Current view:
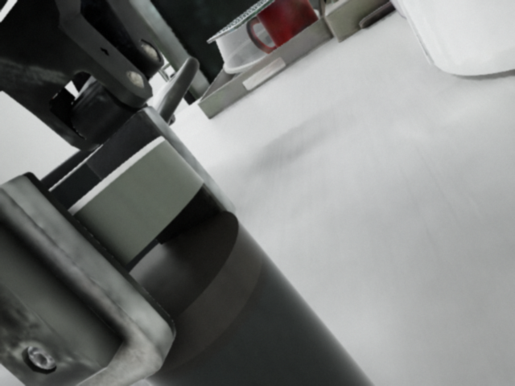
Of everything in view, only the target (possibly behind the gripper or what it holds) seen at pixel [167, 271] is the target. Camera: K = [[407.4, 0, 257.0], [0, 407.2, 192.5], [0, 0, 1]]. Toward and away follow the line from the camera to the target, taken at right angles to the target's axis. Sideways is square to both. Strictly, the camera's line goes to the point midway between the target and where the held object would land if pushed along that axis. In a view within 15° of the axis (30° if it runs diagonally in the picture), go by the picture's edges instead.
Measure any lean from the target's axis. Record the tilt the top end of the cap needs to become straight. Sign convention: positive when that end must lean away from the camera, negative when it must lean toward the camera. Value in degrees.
-10°
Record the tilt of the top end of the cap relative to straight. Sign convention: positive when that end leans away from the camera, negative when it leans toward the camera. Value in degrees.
10°
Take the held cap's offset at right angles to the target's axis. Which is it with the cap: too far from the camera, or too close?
Too close to the camera, 1 mm.
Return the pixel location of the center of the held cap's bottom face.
(133, 242)
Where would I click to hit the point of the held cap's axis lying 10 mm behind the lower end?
(100, 209)
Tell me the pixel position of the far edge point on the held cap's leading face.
(129, 237)
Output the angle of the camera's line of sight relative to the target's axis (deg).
68
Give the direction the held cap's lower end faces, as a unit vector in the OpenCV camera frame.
[0.65, 0.73, 0.20]
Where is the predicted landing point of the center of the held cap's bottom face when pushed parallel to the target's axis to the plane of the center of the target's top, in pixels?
(166, 275)
